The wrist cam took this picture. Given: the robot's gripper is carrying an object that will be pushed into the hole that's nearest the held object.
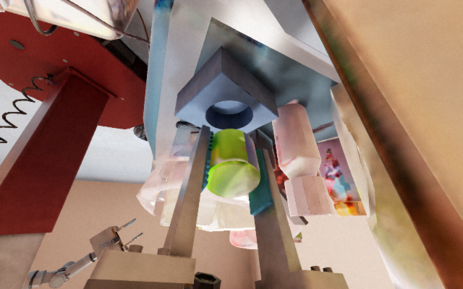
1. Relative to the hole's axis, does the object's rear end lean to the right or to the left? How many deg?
right, 2°
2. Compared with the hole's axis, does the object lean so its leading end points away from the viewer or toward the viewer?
away
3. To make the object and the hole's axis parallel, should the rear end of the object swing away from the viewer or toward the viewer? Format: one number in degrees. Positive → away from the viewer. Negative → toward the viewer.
+27
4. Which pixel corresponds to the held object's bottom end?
(229, 149)
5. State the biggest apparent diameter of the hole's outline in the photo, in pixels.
48 px
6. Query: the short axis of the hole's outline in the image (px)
29 px
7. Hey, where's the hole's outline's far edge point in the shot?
(229, 130)
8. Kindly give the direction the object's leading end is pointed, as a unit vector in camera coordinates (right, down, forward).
[-0.06, -0.59, 0.80]
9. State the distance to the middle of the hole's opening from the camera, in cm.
14.4 cm
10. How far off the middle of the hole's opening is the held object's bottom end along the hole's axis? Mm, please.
31.9 mm
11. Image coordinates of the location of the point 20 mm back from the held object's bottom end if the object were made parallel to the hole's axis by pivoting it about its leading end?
(230, 173)
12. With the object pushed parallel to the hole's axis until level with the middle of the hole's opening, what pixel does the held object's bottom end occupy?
(228, 118)
